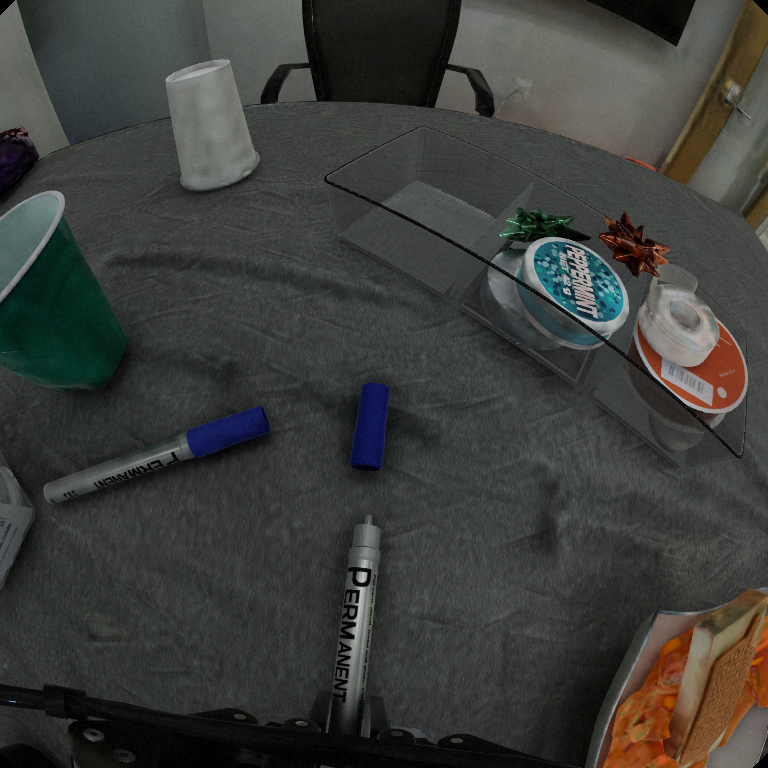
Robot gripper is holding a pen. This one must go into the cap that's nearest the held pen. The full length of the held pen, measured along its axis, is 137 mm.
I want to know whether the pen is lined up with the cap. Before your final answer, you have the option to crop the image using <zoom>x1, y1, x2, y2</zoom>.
<zoom>250, 400, 460, 610</zoom>
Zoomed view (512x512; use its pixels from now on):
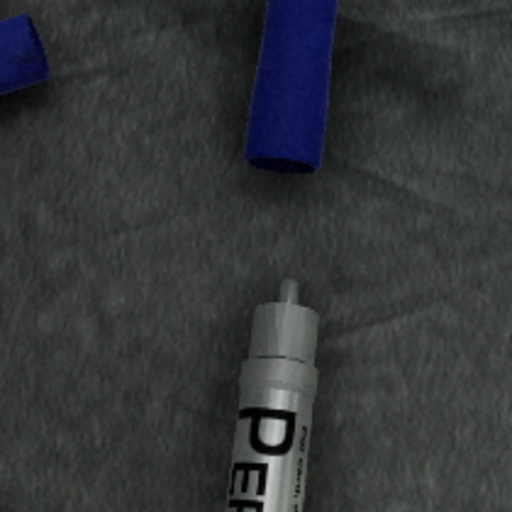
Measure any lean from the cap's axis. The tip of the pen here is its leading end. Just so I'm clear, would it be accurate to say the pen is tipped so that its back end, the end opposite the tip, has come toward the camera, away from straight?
Yes
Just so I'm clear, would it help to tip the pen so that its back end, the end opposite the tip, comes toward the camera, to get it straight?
No
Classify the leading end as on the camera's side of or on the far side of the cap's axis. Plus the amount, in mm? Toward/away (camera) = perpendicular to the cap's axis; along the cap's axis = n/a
Hard to tell from this view: probably between 7.0 mm to the camera's side and 4.0 mm to the far side. A closer look or another angle would help.
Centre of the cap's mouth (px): [281, 165]
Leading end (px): [290, 278]
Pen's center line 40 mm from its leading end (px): [268, 469]
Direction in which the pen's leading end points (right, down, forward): [0.09, -0.75, 0.66]
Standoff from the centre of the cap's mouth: 23.9 mm
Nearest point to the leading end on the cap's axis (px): [267, 276]
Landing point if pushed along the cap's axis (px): [303, 167]
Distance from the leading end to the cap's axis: 4.8 mm
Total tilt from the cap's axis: 15.5°
